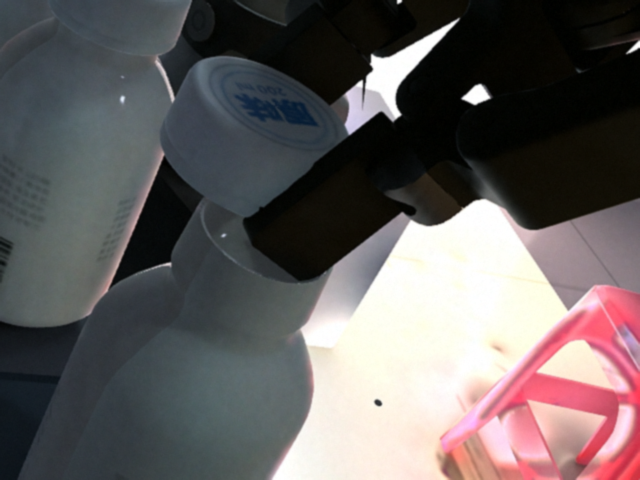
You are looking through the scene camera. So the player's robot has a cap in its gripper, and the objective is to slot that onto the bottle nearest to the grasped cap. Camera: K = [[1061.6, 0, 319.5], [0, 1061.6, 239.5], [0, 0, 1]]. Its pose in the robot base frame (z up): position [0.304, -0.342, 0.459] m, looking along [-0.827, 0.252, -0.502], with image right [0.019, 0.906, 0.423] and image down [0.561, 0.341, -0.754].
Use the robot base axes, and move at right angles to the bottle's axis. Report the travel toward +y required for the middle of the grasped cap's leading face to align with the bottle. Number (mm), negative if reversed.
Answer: 10.1
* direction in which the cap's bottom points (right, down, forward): [-0.45, 0.74, 0.50]
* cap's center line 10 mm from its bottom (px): [261, 131]
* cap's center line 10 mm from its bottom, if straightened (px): [259, 130]
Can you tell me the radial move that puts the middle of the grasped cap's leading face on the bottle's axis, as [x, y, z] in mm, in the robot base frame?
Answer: [9.7, 10.1, 0.0]
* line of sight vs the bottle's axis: 59 degrees
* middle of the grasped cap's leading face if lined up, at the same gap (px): [282, 205]
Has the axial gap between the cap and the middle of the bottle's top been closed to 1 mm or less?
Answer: no
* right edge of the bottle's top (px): [334, 268]
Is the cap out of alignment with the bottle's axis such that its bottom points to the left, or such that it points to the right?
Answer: left
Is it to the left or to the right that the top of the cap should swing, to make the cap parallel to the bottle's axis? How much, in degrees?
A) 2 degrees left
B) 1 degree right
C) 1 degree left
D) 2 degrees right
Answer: A
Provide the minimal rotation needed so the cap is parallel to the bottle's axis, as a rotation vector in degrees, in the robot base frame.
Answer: [2, 0, 0]
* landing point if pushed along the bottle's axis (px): [227, 195]
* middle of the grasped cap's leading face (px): [242, 166]
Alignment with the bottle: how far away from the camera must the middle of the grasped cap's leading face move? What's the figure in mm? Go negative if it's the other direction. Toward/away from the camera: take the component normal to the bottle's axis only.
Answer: -7.3
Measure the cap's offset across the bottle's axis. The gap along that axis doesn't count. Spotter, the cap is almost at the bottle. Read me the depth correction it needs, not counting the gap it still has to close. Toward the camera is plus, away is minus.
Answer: +7.3 mm
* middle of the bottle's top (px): [267, 234]
